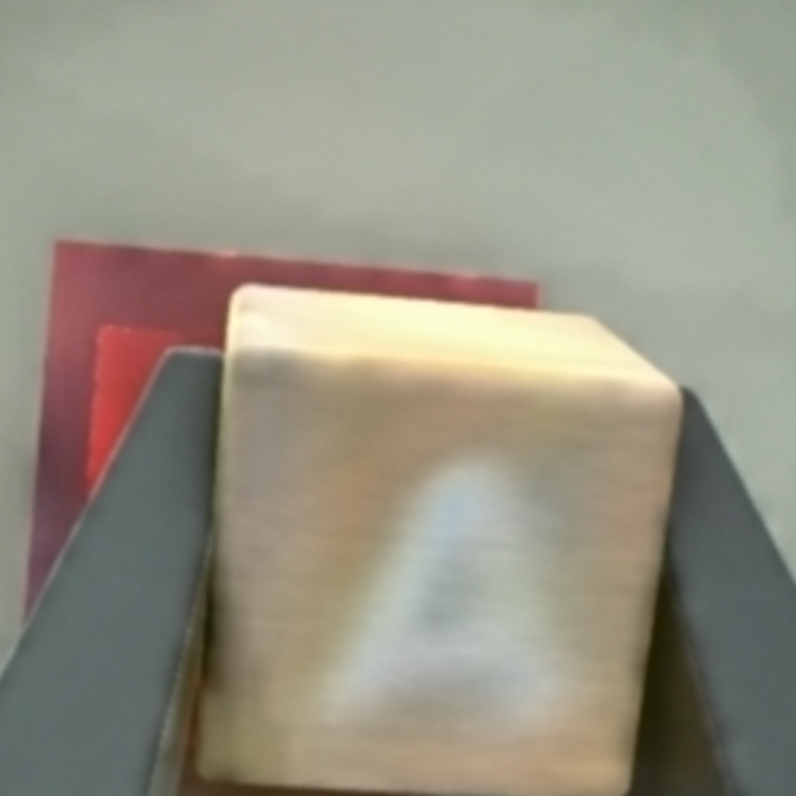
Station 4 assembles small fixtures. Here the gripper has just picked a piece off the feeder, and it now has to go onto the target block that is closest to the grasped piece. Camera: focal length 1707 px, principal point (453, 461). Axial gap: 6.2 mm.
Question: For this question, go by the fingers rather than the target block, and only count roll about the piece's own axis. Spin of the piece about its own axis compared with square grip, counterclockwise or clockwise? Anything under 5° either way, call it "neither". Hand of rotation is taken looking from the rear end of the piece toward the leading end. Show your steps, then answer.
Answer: Across its leading end, its midline runs from (218, 463) to (577, 491)
Square in the fingers, that would run from (218, 466) to (578, 489)
So it's rolled about 1° clockwise
Answer: neither
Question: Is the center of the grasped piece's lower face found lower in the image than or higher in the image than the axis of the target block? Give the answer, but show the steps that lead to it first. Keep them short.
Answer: Leading end at (400, 477), target block at (263, 518)
Gap along the axis ≈ 6.2 mm
Pushed straight on, it lands at (400, 475)
Its miss has a component of 42.7 px up in the image
Scale that way ≈ 11.89 px/mm
Offset = 42.7 / 11.89 = 3.6 mm
Answer: Higher
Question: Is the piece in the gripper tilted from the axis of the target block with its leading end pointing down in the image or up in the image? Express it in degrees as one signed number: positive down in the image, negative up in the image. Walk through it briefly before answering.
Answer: Leading end at (400, 477)
20 mm back along its center line: (424, 548)
If it were straight, that would be at (402, 489)
The difference has a component of 60.0 px down in the image
At about 14.46 px/mm, that's 60.0 / 14.46 = 4.1 mm
Its rear end leans asin(4.1 / 20) = 12° that way, so its leading end points up in the image
Answer: -12
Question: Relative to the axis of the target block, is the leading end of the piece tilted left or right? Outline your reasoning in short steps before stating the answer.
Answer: Leading end at (400, 477)
20 mm back along its center line: (424, 548)
If it were straight, that would be at (402, 489)
The difference has a component of 21.7 px right
At about 14.49 px/mm, that's 21.7 / 14.49 = 1.5 mm
Its rear end leans asin(1.5 / 20) = 4° that way, so its leading end points left
Answer: Left
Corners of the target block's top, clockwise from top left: (97, 323), (456, 355), (426, 709), (69, 681)
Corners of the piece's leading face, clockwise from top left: (233, 281), (600, 315), (556, 659), (204, 637)
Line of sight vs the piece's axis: 15°
